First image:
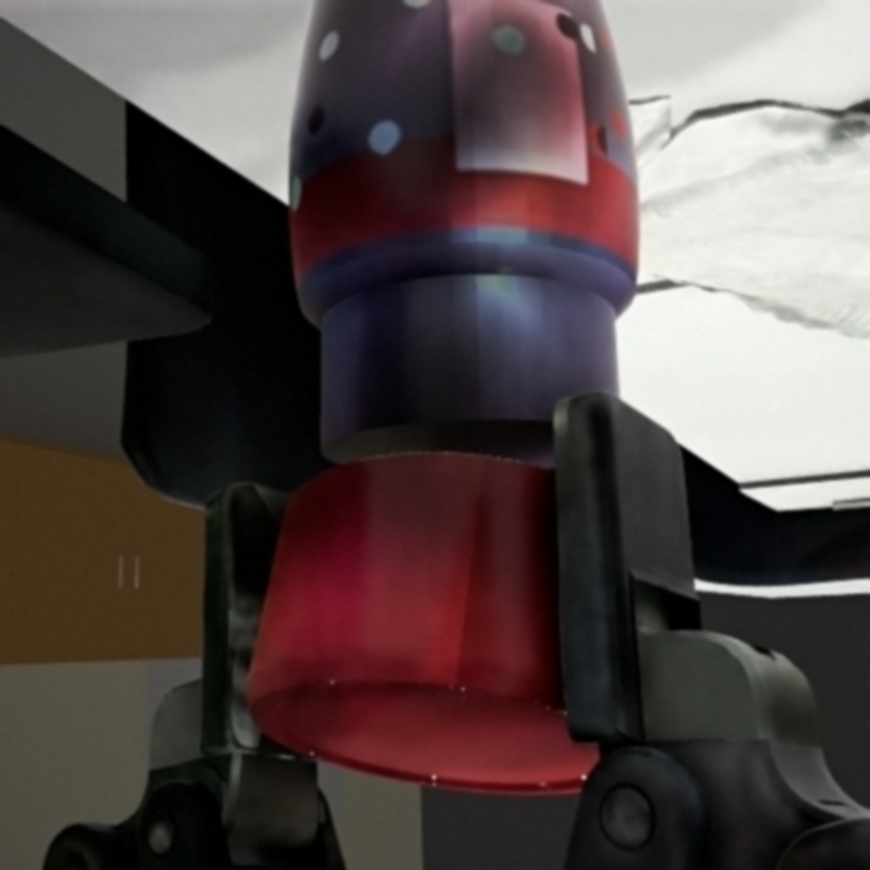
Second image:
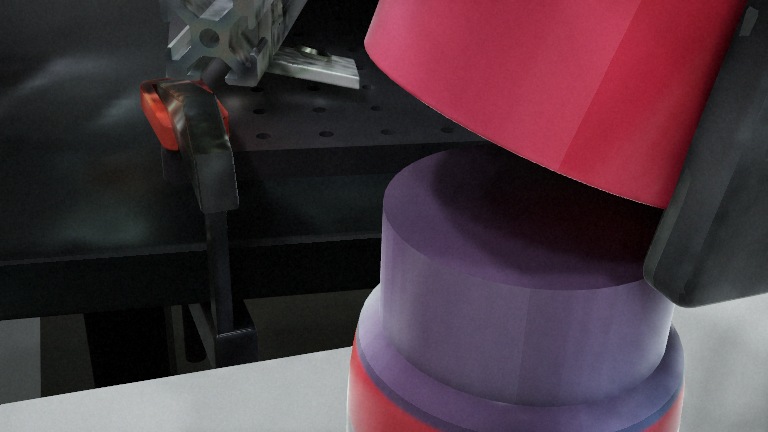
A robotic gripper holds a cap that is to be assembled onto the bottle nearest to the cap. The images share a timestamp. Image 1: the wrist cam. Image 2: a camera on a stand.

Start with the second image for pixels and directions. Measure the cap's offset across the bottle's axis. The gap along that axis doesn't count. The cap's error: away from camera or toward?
Away from the camera.
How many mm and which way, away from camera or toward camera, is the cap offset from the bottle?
1.1 mm away from the camera.
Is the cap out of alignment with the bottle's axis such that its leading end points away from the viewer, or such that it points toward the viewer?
Toward
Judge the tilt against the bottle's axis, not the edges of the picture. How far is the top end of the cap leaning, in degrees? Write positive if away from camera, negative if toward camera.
+11°
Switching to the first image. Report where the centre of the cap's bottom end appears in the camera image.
(467, 545)
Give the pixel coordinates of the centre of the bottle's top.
(472, 452)
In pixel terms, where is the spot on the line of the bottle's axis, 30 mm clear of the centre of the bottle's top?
(481, 674)
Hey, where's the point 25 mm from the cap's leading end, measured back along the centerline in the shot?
(444, 729)
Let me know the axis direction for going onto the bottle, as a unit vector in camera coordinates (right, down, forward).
[-0.03, -0.98, 0.20]
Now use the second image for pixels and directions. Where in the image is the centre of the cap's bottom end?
(545, 116)
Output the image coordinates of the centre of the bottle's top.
(534, 205)
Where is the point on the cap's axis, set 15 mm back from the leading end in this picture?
(596, 10)
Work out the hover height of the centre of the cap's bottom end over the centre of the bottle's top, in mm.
12.9 mm
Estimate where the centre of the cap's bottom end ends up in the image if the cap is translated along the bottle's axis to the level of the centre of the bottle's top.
(534, 201)
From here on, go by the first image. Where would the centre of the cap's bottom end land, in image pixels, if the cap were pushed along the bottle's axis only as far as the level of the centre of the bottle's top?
(464, 452)
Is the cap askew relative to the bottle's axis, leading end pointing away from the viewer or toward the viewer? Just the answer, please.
Away
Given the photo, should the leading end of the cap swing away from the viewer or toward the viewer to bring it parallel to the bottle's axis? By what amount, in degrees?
Toward, 19°
